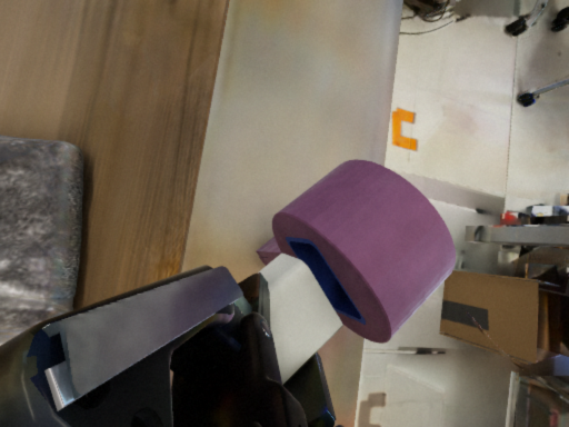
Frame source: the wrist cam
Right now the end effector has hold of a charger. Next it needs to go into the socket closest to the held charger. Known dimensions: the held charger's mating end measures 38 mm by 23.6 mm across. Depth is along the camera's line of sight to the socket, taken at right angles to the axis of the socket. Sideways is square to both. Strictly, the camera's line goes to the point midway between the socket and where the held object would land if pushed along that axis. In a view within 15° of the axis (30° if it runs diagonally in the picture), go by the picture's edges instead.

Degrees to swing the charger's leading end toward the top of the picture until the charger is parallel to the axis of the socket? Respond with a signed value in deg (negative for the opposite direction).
0
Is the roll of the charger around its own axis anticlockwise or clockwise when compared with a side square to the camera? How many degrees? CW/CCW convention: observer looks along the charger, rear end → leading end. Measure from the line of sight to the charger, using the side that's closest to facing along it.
31° clockwise
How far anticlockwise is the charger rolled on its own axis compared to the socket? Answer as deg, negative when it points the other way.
-6
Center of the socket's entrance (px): (323, 279)
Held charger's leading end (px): (312, 288)
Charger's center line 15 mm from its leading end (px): (287, 310)
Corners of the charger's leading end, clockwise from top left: (280, 250), (304, 260), (347, 328), (319, 310)
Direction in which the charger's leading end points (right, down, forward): [0.75, -0.58, 0.31]
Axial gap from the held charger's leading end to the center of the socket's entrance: 6.7 mm
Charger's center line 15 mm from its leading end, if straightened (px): (287, 310)
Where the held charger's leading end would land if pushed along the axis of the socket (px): (323, 278)
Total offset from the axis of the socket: 0.3 mm
